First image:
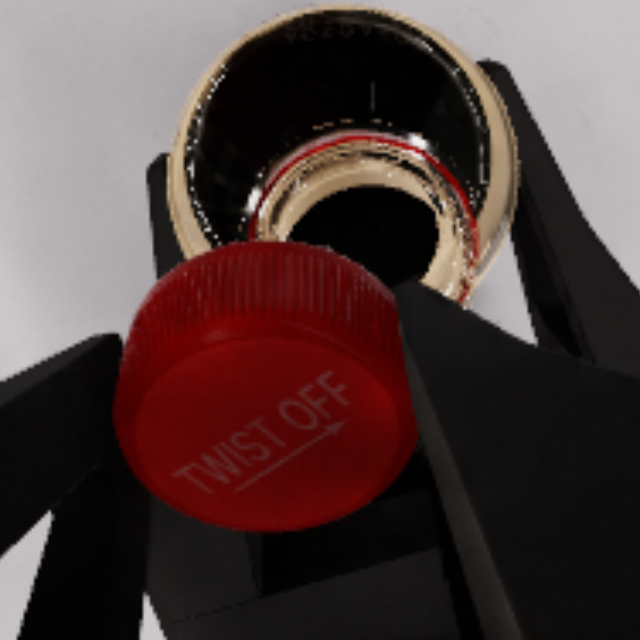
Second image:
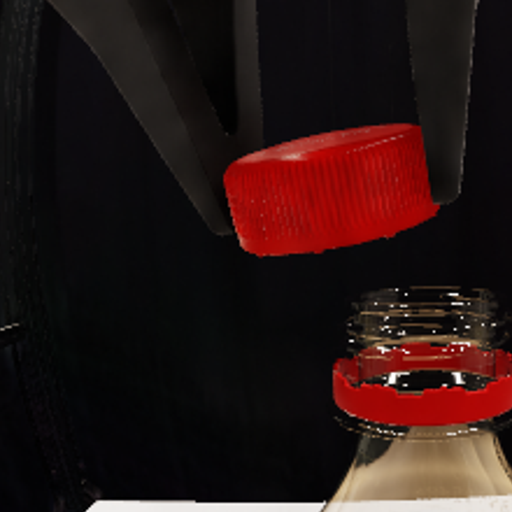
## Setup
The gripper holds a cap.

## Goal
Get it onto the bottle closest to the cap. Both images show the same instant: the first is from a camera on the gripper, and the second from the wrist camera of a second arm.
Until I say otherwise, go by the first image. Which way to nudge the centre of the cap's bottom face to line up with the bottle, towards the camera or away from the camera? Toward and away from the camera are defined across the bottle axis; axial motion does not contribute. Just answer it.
Towards
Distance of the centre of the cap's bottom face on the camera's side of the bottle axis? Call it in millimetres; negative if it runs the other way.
-3.7
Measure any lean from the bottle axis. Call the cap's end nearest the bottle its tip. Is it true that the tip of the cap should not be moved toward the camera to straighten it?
Yes
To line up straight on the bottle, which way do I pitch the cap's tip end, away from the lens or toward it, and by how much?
Away from the lens, 19°
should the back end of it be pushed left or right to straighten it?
right
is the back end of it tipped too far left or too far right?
left
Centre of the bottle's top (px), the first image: (370, 276)
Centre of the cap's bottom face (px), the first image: (270, 353)
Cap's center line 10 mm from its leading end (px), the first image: (268, 421)
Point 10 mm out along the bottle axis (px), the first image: (378, 303)
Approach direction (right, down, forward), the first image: [-0.06, -0.25, 0.97]
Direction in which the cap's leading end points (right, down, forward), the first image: [-0.05, -0.55, 0.83]
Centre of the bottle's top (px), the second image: (425, 293)
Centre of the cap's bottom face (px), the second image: (339, 220)
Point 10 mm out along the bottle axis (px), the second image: (424, 228)
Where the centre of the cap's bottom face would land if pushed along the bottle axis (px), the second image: (343, 297)
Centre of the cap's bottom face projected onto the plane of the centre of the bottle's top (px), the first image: (273, 316)
